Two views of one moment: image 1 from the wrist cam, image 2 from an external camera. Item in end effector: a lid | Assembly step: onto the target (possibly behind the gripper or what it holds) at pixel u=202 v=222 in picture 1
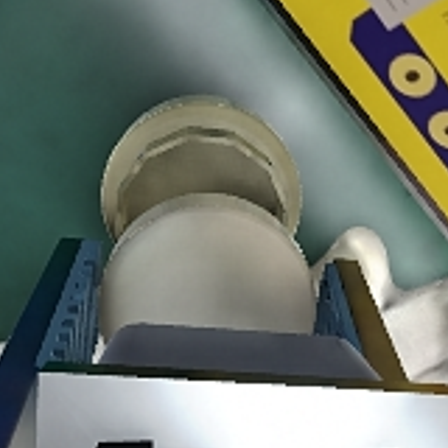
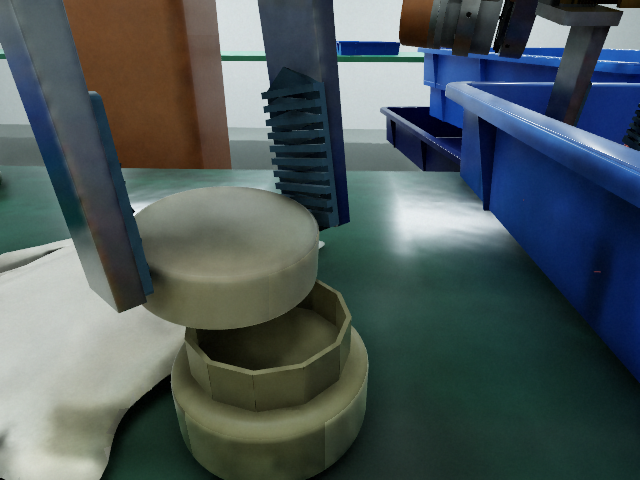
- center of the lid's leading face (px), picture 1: (207, 291)
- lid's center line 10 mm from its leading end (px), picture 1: (208, 306)
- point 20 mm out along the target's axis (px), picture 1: (202, 250)
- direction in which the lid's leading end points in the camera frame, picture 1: [-0.07, -0.31, 0.95]
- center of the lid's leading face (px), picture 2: (228, 269)
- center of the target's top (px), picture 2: (269, 313)
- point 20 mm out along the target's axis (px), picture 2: (265, 251)
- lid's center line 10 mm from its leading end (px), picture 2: (226, 239)
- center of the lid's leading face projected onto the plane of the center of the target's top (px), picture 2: (230, 293)
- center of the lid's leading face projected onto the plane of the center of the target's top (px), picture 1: (207, 278)
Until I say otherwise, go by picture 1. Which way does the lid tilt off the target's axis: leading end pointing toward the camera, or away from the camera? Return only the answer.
away
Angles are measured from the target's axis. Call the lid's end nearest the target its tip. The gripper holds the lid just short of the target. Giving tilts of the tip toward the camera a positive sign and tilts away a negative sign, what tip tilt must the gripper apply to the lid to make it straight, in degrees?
+6°
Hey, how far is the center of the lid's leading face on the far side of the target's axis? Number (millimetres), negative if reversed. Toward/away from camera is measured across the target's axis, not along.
16.0
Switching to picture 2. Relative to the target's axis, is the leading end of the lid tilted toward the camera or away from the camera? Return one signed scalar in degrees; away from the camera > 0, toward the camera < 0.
5
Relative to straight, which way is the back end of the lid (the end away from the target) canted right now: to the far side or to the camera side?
Camera side
